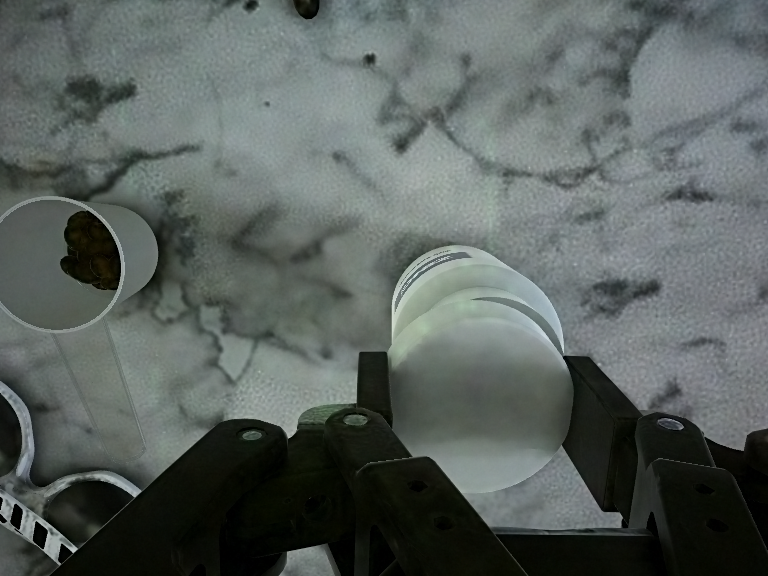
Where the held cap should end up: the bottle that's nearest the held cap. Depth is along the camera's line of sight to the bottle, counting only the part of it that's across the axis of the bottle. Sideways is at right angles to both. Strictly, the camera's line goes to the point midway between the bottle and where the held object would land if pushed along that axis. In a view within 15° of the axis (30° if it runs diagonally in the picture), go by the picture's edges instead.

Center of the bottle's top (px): x=489, y=371
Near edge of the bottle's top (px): x=457, y=304
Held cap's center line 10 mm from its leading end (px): x=476, y=403
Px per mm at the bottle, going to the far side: 3.6
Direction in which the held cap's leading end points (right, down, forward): [-0.04, -0.28, 0.96]
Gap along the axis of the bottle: 8.1 mm
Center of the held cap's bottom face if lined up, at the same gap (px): x=494, y=379
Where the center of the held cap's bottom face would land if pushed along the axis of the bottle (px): x=466, y=377

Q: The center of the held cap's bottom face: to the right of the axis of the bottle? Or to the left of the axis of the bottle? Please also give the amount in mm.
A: Left, 6.4 mm

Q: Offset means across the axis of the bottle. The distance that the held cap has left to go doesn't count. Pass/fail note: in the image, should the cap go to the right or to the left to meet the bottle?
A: To the right

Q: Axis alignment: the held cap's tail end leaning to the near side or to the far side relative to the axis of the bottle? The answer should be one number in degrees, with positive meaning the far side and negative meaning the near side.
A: 8

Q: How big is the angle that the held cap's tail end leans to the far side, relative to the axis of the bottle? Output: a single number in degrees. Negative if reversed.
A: 8
